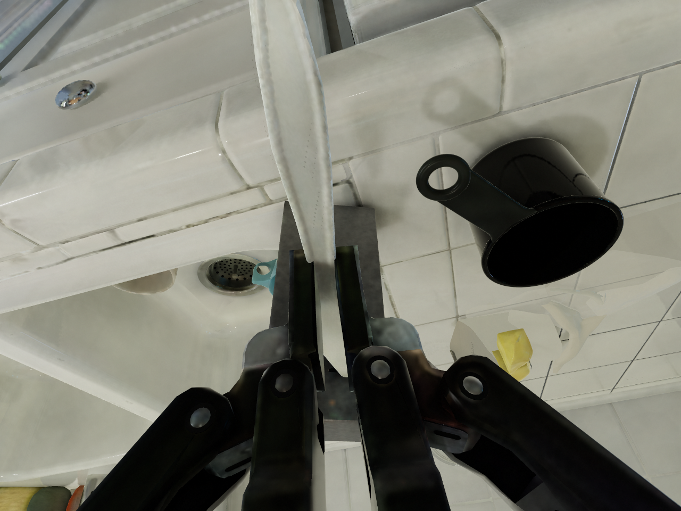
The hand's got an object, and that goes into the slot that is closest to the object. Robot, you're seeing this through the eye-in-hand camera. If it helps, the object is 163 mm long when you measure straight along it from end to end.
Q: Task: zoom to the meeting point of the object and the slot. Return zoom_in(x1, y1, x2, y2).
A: zoom_in(300, 310, 400, 410)
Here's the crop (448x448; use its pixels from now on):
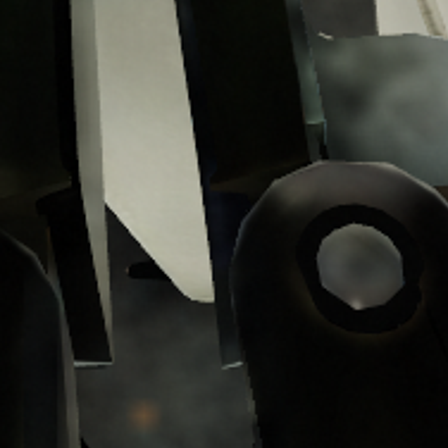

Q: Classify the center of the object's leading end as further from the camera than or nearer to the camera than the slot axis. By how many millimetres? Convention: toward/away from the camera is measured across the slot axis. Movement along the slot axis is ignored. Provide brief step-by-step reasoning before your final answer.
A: Leading end at (210, 299), slot at (178, 270)
Gap along the axis ≈ 2.9 mm
Pushed straight in, it lands at (207, 311)
Its miss has a component of 30.6 px nearer to the camera
Scale that way ≈ 8.87 px/mm
Offset = 30.6 / 8.87 = 3.4 mm
Final answer: 3.4 mm nearer

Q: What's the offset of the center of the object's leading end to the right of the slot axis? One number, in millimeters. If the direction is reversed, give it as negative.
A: 4.1

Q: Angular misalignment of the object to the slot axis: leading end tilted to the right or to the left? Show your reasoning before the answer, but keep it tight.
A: Leading end at (210, 299)
50 mm back along its center line: (170, 61)
If it were straight, that would be at (285, 53)
The difference has a component of 108.7 px to the left
At about 12.04 px/mm, that's 108.7 / 12.04 = 9.0 mm
Its back end leans asin(9.0 / 50) = 10° that way, so its leading end points to the right
Final answer: Right

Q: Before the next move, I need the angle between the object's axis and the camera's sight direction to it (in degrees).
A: 23
